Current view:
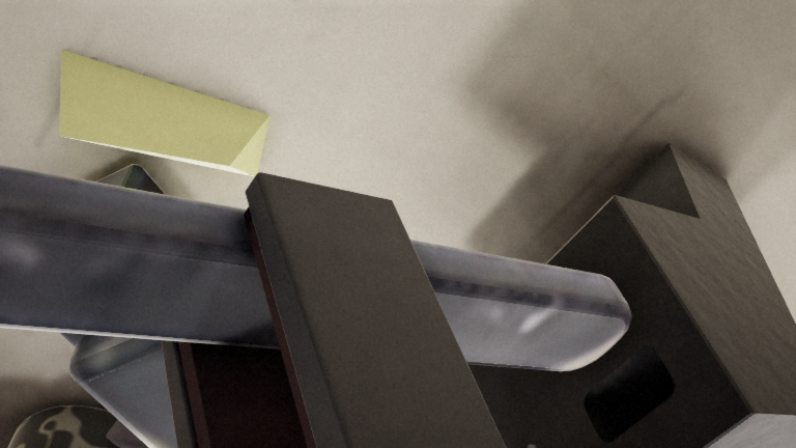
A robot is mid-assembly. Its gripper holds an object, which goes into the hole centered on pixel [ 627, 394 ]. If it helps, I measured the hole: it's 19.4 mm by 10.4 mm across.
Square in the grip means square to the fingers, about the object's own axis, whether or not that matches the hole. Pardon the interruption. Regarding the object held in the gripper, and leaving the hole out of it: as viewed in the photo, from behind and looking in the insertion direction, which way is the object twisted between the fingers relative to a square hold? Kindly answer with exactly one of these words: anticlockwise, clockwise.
anticlockwise

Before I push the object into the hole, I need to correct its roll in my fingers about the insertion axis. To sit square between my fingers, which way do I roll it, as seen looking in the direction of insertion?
Clockwise

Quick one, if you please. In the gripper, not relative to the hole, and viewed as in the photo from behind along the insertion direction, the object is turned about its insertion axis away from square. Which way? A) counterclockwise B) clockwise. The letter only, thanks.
A

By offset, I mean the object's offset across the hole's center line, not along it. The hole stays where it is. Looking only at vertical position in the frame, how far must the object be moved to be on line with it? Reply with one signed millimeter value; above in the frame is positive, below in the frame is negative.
-11.7 mm

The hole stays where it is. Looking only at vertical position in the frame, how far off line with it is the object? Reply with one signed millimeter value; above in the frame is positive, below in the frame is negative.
+11.7 mm

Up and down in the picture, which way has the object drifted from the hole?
Up

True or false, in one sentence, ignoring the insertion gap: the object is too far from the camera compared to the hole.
False, it is not too far from the camera.

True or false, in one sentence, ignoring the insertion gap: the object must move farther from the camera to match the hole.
True, it must move farther from the camera.

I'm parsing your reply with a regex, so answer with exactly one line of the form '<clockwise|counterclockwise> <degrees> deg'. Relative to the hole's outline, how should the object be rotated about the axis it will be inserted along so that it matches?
clockwise 2 deg

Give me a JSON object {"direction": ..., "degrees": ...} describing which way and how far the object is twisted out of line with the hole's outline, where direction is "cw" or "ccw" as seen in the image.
{"direction": "ccw", "degrees": 2}

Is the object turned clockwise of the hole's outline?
No.
